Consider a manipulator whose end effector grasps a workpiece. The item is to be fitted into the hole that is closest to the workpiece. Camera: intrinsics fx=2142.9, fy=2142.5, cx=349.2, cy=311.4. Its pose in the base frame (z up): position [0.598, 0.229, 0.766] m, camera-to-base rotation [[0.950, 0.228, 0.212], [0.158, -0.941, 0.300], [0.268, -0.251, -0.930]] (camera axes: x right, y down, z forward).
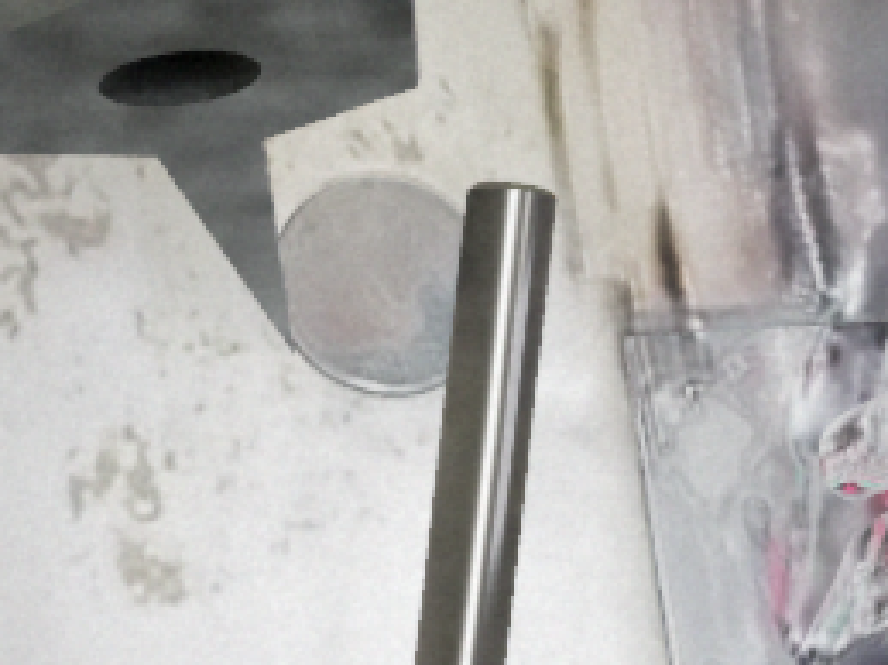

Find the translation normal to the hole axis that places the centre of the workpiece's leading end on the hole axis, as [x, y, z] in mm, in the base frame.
[-18.6, -5.9, 10.6]

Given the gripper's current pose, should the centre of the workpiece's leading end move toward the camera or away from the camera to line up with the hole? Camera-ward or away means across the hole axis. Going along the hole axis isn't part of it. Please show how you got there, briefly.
Leading end at [512, 187], hole at [180, 79]
Gap along the axis ≈ 2.8 mm
Pushed straight in, it lands at [504, 136]
Its miss has a component of 103.4 px away from the camera
Scale that way ≈ 6.37 px/mm
Offset = 103.4 / 6.37 = 16.2 mm
Answer: Toward

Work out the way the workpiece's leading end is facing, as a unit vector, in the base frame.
[-0.11, 0.97, 0.20]

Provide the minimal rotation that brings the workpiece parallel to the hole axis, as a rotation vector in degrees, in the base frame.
[-11, -4, 11]

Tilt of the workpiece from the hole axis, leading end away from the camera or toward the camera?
Toward

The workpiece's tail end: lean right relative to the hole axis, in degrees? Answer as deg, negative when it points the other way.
-14

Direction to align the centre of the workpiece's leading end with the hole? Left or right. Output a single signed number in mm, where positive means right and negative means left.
-15.2

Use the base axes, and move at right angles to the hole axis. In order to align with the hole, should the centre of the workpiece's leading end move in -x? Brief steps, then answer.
Move right ≈ -15.2 mm, along [0.90, 0.29, 0.32]
Move away from the camera ≈ -16.2 mm, along [0.30, 0.10, -0.95]
x: -15.2 × 0.9 + -16.2 × 0.3 = -18.5 mm
Answer: Yes
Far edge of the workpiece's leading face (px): [512, 193]
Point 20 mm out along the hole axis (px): [235, 515]
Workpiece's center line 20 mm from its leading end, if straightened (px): [574, 566]
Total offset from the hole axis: 22.2 mm
